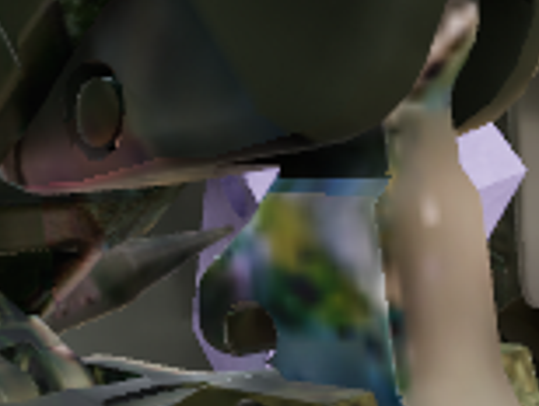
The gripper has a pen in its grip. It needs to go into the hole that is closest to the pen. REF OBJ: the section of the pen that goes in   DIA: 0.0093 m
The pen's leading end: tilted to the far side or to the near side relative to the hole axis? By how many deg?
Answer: far side, 10 degrees

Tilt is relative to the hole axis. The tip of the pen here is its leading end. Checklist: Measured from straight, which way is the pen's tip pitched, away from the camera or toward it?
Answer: The tip is pitched 10° away from the camera.

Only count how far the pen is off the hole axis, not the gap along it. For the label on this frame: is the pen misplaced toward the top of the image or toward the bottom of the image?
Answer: Bottom

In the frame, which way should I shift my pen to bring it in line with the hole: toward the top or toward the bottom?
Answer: top

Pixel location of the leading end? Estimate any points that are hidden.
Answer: (231, 228)

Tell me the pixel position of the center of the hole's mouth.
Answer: (232, 189)

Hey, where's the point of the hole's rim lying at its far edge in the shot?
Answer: (224, 193)

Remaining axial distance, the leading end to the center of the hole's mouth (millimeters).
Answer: 3 mm

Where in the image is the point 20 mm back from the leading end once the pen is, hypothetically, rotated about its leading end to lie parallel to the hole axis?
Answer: (118, 273)

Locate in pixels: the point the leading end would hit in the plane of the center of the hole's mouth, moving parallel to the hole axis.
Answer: (247, 222)

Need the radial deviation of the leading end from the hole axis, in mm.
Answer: 6 mm

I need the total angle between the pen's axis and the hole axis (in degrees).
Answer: 10 degrees
